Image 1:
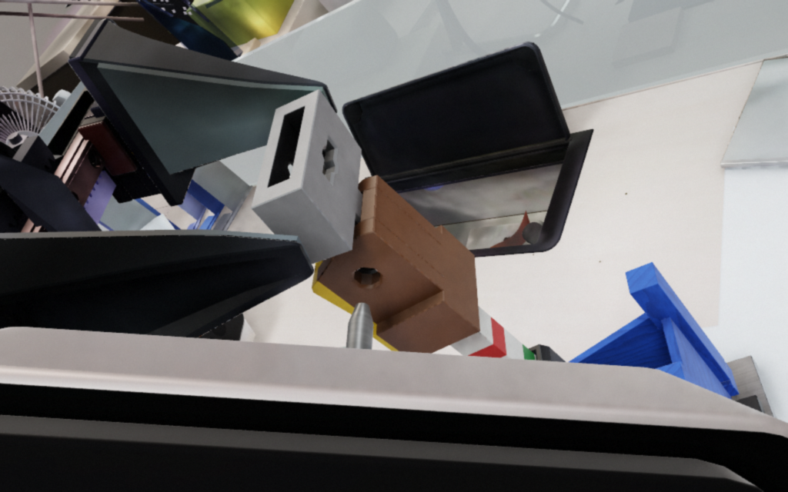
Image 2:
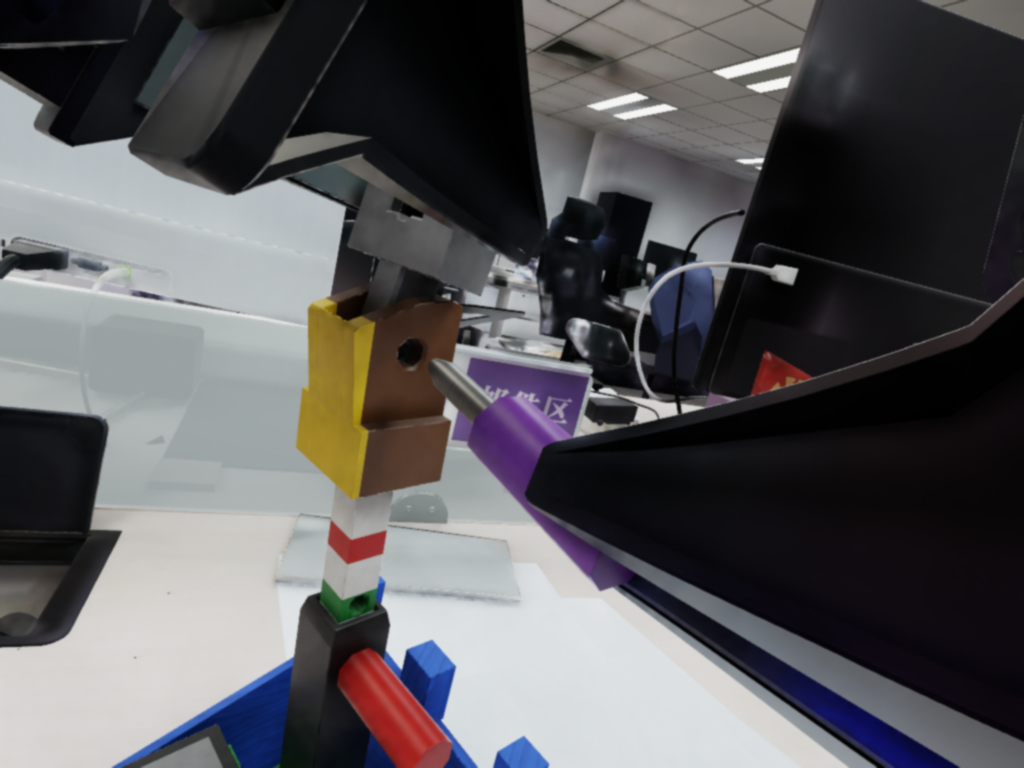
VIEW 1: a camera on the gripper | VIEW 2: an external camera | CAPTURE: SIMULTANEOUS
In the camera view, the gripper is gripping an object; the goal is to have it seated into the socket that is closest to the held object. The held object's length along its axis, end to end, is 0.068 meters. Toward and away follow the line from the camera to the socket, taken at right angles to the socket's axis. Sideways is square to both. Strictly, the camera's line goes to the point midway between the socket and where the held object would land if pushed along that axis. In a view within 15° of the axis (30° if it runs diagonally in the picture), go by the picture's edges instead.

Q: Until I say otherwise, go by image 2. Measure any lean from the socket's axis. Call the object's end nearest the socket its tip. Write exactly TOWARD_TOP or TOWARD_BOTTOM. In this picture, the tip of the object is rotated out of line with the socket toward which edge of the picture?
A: TOWARD_TOP

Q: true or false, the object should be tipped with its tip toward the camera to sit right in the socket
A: true

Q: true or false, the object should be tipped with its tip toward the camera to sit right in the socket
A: true

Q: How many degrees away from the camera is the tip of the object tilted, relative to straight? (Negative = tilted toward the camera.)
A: 4°

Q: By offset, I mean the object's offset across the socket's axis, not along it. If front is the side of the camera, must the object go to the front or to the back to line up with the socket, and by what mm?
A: To the back, 1 mm.
